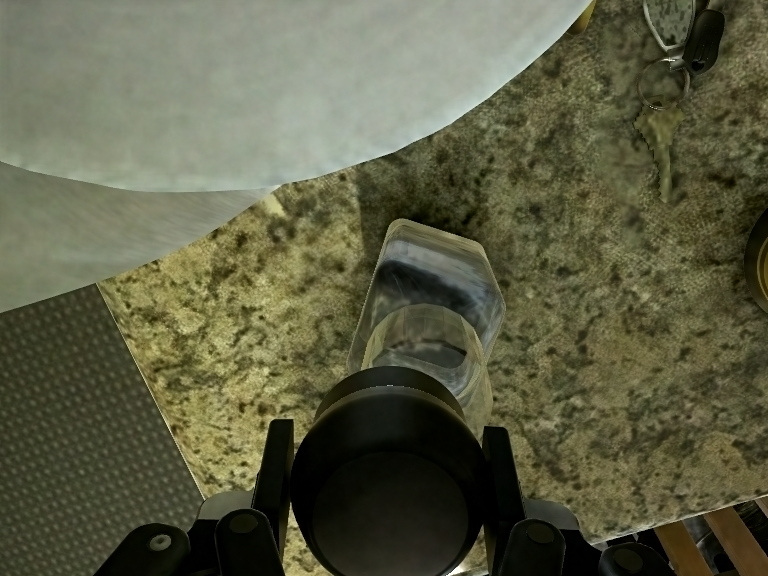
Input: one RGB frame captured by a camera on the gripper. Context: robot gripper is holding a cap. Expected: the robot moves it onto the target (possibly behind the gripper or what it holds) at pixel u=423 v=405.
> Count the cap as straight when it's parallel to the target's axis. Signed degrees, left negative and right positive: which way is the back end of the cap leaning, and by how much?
+3°

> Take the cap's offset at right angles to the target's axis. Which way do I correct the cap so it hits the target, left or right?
right

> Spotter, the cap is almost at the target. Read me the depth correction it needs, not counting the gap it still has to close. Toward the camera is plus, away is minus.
+5.4 mm

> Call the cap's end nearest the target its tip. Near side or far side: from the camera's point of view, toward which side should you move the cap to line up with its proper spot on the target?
Near side
